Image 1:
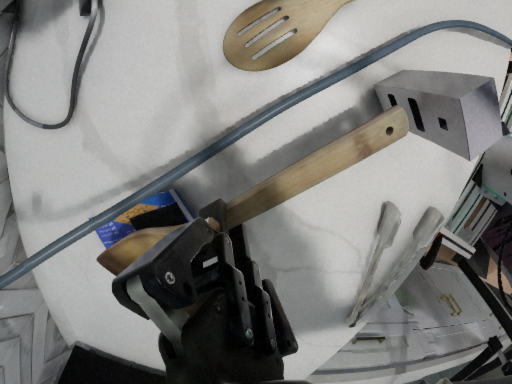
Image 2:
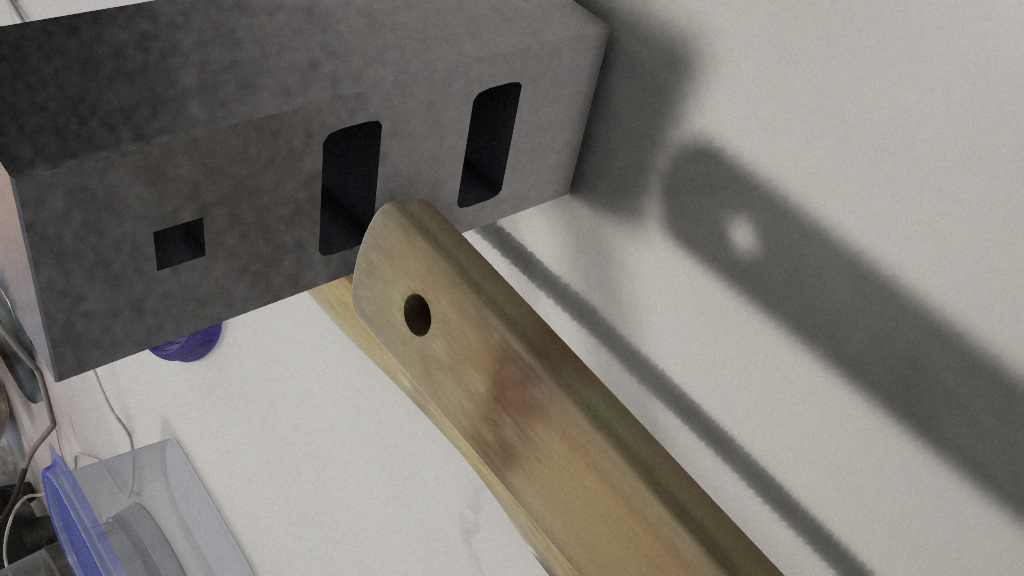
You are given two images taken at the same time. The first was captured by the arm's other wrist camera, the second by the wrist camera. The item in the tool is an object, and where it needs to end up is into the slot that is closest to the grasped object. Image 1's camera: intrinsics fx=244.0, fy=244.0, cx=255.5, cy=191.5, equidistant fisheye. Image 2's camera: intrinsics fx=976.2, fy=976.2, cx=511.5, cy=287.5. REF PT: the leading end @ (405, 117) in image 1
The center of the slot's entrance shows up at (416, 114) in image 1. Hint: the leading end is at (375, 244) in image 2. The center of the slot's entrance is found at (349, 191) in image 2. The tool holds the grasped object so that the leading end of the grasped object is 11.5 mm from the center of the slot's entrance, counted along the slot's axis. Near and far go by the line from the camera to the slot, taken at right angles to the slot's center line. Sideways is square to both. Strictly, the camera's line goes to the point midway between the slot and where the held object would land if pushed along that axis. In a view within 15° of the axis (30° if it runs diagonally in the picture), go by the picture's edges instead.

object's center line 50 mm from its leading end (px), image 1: (352, 147)
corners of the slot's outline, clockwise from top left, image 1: (406, 97), (415, 99), (425, 132), (417, 129)
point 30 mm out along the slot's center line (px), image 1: (387, 131)
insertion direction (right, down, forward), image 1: [0.85, -0.47, -0.22]
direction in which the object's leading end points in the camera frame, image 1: [0.86, -0.47, -0.21]
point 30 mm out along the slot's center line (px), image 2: (444, 290)
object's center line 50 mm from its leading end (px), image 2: (551, 437)
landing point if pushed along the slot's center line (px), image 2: (341, 207)
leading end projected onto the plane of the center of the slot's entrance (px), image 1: (416, 111)
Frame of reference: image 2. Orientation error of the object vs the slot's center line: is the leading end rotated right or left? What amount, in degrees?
right, 1 degree
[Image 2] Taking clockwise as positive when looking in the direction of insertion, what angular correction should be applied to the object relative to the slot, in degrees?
-13°
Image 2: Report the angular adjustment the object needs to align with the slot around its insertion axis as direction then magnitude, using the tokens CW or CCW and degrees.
CCW 13
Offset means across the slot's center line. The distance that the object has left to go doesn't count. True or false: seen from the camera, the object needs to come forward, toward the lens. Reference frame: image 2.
True
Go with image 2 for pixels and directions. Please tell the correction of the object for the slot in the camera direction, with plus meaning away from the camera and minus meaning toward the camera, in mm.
-1.9 mm
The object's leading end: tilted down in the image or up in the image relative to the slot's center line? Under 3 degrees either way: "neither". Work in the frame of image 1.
neither
